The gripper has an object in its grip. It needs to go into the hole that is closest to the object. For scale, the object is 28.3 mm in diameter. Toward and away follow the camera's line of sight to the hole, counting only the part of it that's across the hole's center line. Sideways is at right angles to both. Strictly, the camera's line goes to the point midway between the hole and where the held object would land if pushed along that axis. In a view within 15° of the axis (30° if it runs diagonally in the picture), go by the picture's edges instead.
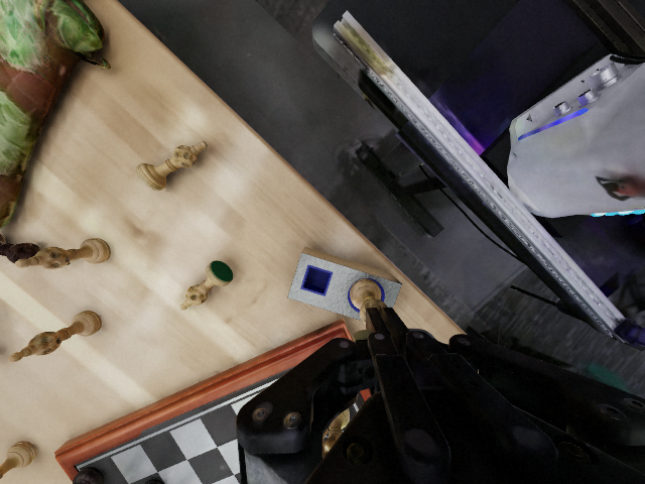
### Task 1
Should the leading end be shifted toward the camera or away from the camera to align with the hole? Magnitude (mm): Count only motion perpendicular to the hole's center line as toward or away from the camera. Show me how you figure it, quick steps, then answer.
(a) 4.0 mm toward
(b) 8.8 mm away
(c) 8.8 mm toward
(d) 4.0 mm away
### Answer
Leading end at [364, 292], hole at [366, 296]
Gap along the axis ≈ 1.5 mm
Pushed straight in, it lands at [364, 292]
Its miss has a component of 4.1 px toward the camera
Scale that way ≈ 1.03 px/mm
Offset = 4.1 / 1.03 = 4.0 mm
So: d
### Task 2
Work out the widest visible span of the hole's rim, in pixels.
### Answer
31 px
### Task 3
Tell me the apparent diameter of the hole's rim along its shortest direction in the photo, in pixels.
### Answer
30 px
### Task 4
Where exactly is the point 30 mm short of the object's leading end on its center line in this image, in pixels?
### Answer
[371, 306]
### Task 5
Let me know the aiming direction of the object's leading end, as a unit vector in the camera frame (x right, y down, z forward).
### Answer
[0.01, -0.14, 0.99]
